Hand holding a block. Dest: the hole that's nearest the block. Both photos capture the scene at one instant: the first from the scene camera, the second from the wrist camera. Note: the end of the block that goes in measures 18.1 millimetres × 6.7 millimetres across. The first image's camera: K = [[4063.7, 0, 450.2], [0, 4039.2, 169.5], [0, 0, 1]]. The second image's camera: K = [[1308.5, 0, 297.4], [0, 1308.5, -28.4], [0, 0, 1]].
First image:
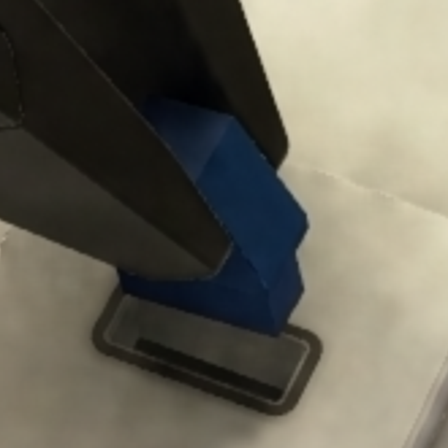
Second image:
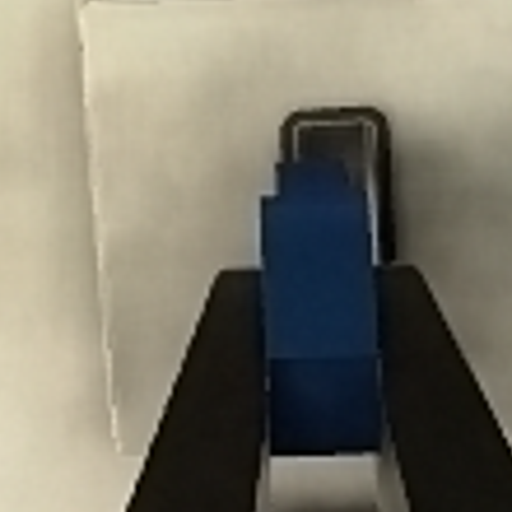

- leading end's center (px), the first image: [213, 291]
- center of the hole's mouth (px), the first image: [207, 342]
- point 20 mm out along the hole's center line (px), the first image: [206, 238]
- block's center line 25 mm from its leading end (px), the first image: [172, 141]
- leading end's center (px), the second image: [312, 242]
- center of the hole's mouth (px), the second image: [339, 217]
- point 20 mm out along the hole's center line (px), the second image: [353, 292]
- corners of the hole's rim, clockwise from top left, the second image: [297, 127], [371, 122], [380, 304], [308, 309]
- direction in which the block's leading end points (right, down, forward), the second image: [-0.03, -0.32, 0.95]
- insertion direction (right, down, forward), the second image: [-0.03, -0.15, 0.99]
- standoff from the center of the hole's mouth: 5.2 mm
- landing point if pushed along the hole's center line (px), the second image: [310, 224]
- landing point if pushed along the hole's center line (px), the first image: [213, 317]
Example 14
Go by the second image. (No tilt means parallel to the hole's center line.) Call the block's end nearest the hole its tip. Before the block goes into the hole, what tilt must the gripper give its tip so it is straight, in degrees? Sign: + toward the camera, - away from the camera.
-10°
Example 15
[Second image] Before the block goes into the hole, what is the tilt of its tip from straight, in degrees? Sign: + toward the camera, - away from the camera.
+10°
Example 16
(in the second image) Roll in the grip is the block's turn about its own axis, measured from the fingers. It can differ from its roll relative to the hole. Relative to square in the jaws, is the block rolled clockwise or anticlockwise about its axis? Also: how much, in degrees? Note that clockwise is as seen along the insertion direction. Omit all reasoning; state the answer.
0°
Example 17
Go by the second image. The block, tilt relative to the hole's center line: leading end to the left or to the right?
right
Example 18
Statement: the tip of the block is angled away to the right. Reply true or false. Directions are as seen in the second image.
true
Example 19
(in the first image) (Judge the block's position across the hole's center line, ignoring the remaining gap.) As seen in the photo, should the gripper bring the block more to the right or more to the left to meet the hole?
It should bring it more to the left.
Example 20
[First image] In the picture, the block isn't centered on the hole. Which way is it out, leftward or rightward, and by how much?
Rightward, 0.7 mm
